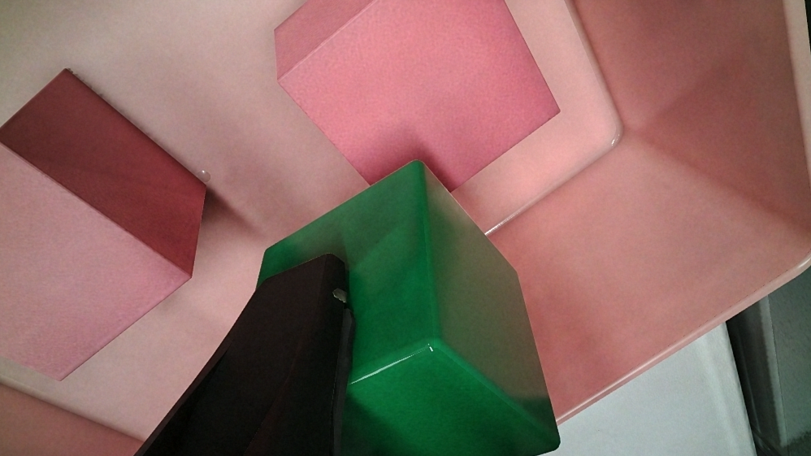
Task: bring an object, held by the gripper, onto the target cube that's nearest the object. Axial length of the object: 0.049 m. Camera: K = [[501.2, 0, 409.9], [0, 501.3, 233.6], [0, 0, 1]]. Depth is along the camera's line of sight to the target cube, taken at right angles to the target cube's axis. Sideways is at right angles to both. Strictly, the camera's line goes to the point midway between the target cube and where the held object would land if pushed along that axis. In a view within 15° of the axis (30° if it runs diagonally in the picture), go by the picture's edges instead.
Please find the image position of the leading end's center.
(395, 259)

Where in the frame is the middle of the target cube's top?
(431, 98)

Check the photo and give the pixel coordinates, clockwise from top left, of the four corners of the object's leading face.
(261, 247), (418, 152), (518, 270), (378, 334)

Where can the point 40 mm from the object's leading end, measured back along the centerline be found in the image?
(399, 401)

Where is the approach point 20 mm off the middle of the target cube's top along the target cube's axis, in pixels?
(454, 126)

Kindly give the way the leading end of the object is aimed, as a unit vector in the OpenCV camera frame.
[-0.04, -0.70, 0.72]

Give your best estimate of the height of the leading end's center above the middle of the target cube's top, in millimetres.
27.1 mm

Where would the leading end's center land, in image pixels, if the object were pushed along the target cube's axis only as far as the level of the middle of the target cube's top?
(375, 207)

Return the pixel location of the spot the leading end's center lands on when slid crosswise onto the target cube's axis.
(464, 137)

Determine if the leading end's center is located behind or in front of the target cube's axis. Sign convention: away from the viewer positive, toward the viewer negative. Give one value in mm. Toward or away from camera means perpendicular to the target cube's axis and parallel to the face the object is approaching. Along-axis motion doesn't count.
22.0

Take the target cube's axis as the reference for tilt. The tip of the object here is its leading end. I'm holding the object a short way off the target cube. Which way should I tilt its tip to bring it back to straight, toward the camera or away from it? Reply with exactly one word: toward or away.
away

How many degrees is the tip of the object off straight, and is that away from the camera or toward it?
4°, toward the camera

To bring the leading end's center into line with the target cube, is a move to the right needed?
Yes

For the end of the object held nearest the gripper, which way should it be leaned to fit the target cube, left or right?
right

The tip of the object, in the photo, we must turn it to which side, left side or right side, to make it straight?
left

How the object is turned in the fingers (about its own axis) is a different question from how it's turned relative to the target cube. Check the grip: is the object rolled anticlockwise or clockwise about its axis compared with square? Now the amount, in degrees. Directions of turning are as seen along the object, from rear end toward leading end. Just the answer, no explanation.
Anticlockwise, 1°

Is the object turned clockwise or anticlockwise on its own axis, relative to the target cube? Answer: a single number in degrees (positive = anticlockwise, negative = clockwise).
2

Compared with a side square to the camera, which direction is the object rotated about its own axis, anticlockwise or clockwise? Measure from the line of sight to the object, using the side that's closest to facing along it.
Anticlockwise
